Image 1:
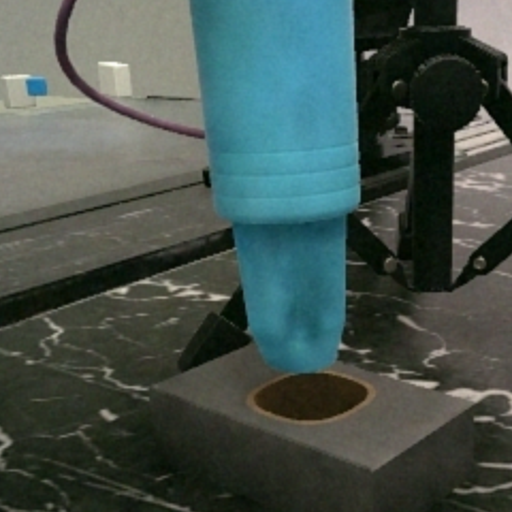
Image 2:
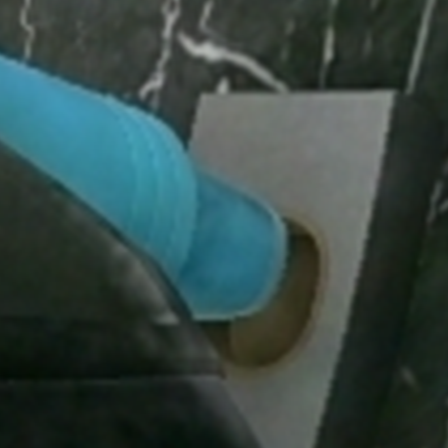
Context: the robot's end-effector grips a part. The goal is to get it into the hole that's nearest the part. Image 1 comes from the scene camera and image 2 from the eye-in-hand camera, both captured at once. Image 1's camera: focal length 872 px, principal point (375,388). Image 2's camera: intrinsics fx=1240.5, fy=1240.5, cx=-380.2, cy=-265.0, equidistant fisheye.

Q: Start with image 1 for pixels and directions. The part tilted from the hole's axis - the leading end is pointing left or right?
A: Right
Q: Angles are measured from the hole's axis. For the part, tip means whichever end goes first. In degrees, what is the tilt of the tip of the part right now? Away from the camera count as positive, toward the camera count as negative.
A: -3°
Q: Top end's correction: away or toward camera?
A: toward
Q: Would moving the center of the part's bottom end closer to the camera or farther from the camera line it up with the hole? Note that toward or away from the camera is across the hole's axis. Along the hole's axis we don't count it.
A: Farther
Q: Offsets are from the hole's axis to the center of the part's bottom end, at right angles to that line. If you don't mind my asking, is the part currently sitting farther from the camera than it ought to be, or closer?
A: closer
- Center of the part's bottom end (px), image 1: (300,362)
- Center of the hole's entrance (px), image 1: (311,395)
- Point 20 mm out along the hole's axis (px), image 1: (308,318)
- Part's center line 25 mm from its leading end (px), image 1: (292,257)
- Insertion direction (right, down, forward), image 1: [0.01, 0.91, 0.41]
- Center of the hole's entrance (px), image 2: (248,290)
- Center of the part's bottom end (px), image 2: (249,262)
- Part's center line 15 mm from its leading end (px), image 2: (194,247)
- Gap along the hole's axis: 11.7 mm
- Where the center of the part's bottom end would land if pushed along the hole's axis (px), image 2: (286,275)
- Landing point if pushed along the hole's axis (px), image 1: (302,408)
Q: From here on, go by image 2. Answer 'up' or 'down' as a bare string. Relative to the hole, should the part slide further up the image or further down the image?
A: down
